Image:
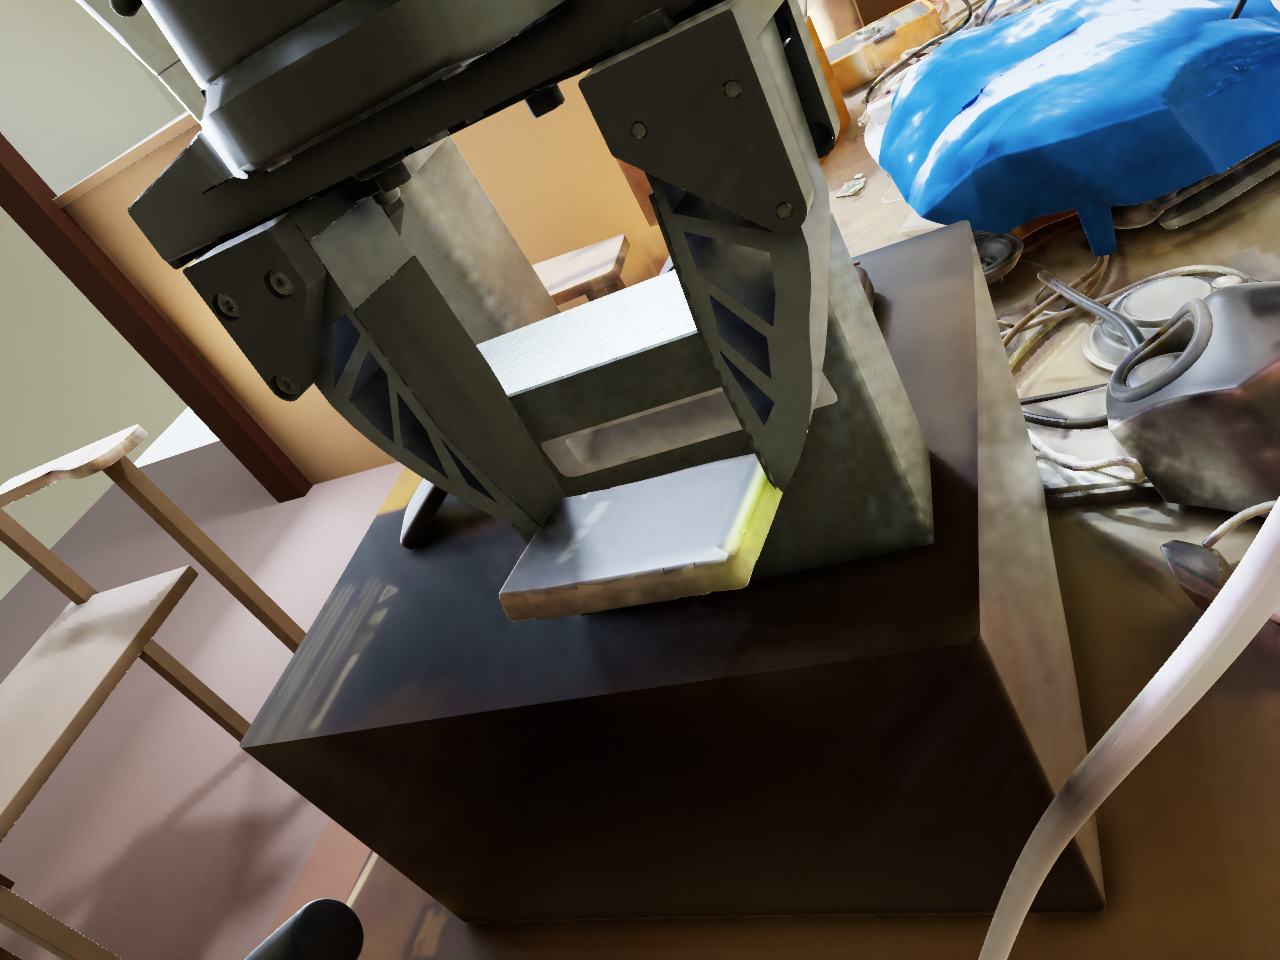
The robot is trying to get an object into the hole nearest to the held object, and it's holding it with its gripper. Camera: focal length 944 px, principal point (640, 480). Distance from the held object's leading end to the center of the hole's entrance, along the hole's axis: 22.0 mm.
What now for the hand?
Tilt the object's tail end 5° right and 5° farther from the camera, pivoting on its leading end. Then slide it straight in.
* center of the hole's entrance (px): (680, 423)
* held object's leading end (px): (665, 483)
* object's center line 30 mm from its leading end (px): (629, 568)
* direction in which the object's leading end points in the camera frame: [0.26, -0.56, 0.79]
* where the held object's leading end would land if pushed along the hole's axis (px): (681, 424)
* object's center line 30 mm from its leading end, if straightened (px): (639, 581)
